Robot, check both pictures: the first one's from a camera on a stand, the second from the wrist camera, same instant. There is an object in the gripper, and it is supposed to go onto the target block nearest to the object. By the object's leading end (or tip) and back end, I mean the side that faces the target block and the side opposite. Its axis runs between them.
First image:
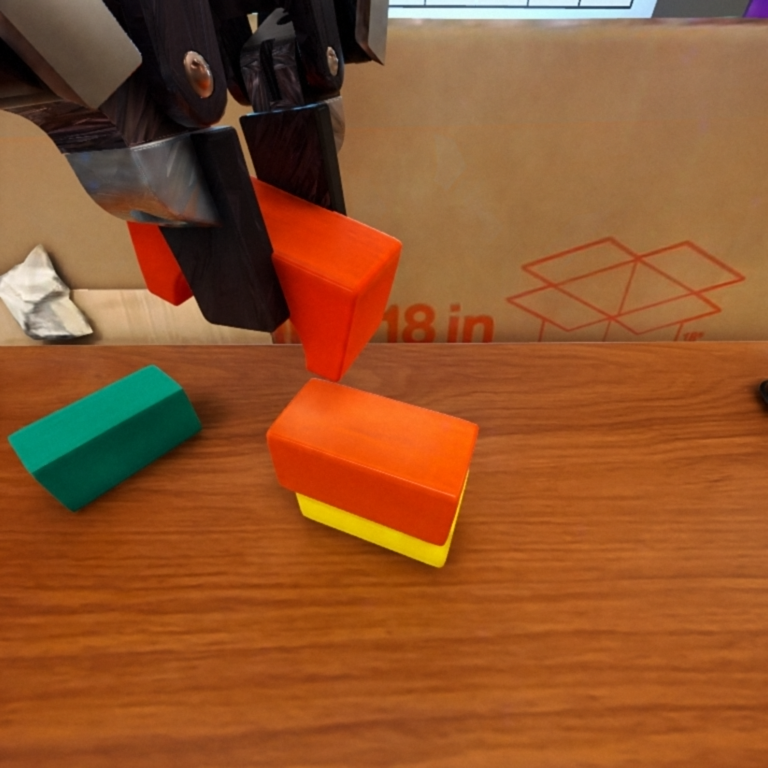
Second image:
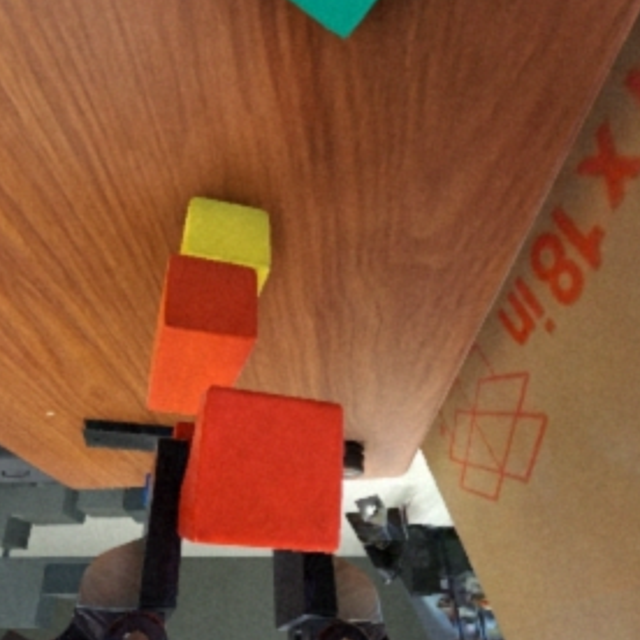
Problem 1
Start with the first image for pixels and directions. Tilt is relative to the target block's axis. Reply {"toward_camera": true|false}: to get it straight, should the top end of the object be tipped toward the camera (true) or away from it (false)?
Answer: {"toward_camera": false}

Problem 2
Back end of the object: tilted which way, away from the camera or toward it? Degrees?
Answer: Toward the camera, 8.7°

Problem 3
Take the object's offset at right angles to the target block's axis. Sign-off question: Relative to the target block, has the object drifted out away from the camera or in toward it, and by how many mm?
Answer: Out away from the camera, 26.6 mm

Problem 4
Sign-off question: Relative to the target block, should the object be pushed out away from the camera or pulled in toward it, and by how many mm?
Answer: In toward the camera, 26.6 mm

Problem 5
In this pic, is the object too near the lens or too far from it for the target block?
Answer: Too far

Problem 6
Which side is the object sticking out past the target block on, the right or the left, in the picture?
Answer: left

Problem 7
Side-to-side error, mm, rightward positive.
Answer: -25.5 mm

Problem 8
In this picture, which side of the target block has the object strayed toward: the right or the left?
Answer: It has strayed toward the left.

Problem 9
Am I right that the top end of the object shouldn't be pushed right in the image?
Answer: Yes
